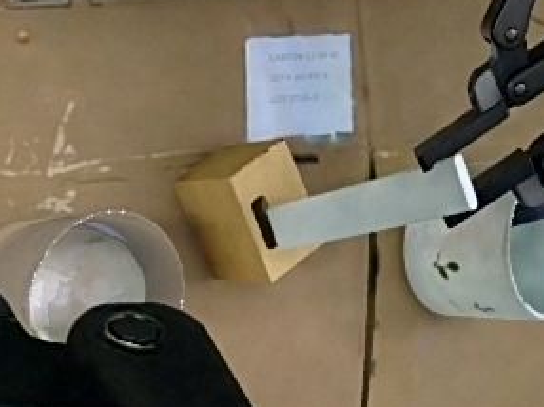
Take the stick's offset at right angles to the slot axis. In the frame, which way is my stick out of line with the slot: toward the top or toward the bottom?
bottom
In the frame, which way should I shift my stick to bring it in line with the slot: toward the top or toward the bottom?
top
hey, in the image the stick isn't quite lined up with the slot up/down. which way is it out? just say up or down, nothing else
down
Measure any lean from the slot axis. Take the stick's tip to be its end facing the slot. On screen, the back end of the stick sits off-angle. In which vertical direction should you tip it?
Down
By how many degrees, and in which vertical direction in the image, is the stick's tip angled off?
5.8° down
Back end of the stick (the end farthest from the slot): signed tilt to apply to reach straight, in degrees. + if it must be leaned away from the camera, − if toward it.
5.5°
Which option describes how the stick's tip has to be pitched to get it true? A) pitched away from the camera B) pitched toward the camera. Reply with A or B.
B
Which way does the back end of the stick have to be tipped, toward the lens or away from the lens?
Away from the lens
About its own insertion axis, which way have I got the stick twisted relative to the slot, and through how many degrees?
Clockwise, through 10.7 degrees.
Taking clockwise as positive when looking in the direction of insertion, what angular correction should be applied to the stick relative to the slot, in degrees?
-10.7°
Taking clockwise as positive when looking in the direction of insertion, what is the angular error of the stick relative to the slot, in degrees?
10.7°
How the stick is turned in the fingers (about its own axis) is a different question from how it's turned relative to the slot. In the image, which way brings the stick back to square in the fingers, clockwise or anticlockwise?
anticlockwise
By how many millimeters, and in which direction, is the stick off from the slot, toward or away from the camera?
3 mm away from the camera
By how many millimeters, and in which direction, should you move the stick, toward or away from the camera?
3 mm toward the camera
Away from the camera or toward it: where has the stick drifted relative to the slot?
Away from it
